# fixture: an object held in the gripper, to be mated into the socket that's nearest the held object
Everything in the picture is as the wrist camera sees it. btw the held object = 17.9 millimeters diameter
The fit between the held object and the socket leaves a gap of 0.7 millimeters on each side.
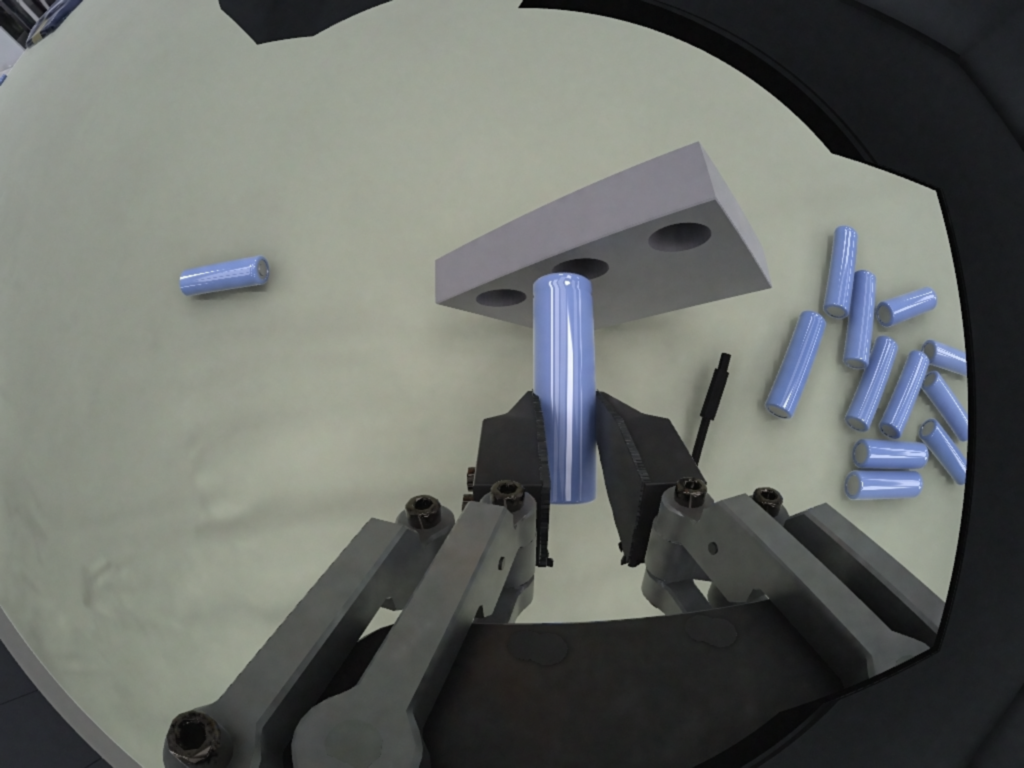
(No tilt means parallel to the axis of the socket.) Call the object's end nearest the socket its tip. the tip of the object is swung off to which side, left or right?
right
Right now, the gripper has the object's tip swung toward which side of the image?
Right
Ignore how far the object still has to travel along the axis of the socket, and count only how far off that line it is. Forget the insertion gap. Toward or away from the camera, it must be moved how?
Away from the camera
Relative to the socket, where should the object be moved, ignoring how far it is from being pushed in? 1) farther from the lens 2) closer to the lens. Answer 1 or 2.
1
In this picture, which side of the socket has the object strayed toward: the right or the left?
It has strayed toward the left.
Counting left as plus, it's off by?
6.1 mm
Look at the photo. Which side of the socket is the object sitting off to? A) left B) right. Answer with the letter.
A
